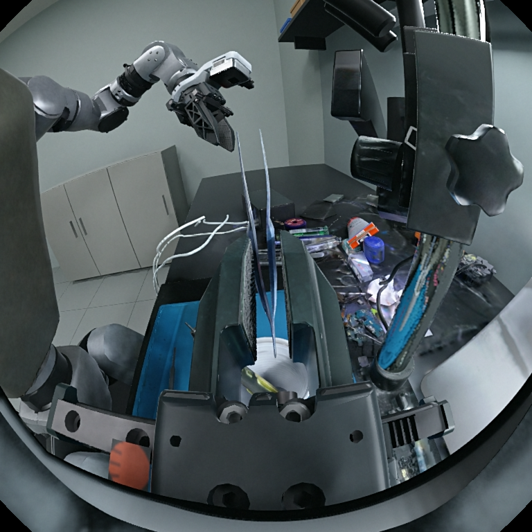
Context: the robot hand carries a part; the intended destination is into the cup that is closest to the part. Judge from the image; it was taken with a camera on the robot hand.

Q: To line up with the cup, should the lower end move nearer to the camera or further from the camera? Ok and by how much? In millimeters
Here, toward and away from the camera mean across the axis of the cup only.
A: 8 mm nearer

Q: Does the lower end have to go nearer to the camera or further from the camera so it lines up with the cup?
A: Nearer

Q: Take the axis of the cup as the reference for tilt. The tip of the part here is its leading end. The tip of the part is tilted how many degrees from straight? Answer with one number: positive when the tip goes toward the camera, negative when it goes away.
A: -4°

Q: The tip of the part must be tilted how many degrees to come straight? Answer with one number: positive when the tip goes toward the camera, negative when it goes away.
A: +4°
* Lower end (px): (275, 353)
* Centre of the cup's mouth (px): (264, 374)
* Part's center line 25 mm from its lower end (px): (273, 332)
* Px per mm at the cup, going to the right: 1.4
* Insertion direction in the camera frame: [0.09, 0.82, 0.56]
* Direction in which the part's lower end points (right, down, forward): [0.09, 0.78, 0.62]
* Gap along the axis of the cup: 12 mm
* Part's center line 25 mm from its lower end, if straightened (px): (273, 330)
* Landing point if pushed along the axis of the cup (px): (276, 362)
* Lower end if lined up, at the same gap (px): (263, 365)
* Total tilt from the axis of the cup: 4 deg
